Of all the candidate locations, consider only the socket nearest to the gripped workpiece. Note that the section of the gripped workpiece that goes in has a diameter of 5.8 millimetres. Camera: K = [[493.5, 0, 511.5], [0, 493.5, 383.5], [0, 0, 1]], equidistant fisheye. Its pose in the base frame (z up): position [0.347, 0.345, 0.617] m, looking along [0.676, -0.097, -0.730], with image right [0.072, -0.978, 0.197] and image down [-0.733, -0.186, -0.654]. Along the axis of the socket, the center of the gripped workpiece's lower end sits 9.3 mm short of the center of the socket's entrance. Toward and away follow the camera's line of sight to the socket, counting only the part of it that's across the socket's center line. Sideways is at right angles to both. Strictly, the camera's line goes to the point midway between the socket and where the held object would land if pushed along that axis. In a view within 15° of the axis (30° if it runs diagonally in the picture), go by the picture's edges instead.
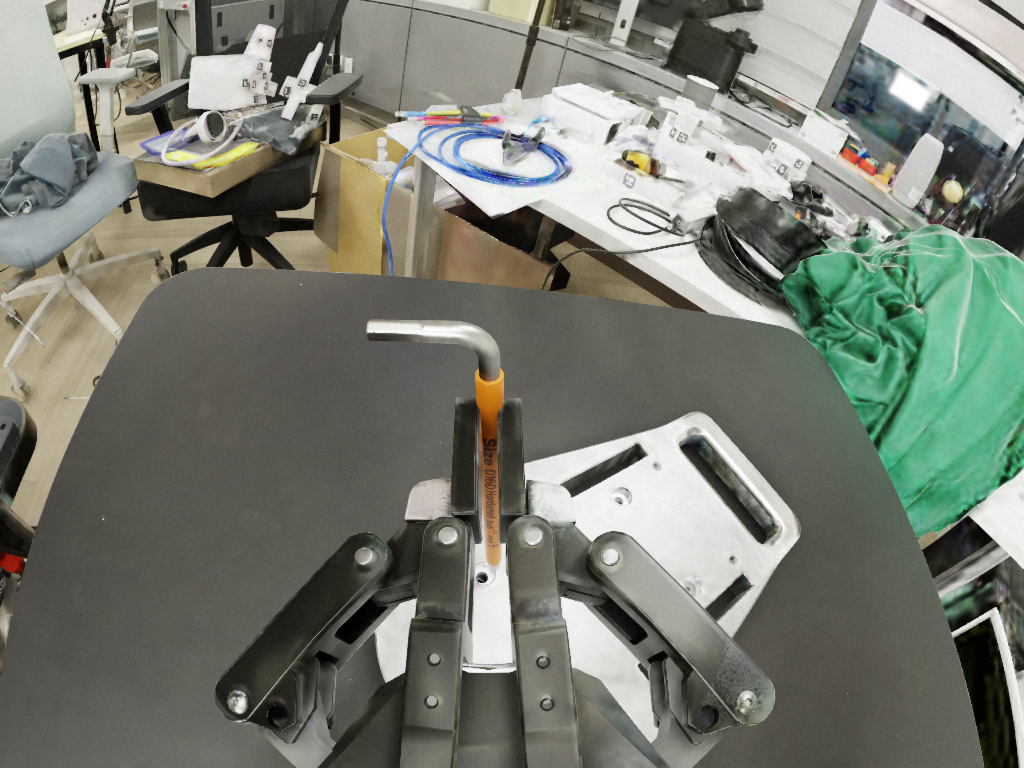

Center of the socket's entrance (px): [483, 573]
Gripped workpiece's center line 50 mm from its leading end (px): [492, 524]
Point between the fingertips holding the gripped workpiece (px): [490, 417]
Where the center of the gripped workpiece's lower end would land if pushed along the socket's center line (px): [490, 572]
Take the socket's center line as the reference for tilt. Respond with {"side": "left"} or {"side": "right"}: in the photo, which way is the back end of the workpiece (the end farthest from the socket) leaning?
{"side": "left"}
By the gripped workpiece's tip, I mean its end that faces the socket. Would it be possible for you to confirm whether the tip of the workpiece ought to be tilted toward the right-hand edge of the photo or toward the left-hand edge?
It ought to be tilted toward the left-hand edge.
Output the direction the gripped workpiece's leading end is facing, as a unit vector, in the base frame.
[0.01, -0.18, -0.98]
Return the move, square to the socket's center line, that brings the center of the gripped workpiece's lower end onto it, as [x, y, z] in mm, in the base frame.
[-0.9, 3.6, 0.0]
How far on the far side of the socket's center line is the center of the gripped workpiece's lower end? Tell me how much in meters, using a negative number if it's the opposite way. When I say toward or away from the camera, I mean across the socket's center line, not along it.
0.0019
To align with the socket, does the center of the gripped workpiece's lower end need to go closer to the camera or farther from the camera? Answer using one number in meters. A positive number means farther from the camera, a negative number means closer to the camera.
-0.0019
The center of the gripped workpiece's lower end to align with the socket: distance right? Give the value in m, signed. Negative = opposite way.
-0.0032
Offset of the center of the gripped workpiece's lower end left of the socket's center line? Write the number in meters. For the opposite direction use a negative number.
-0.0032
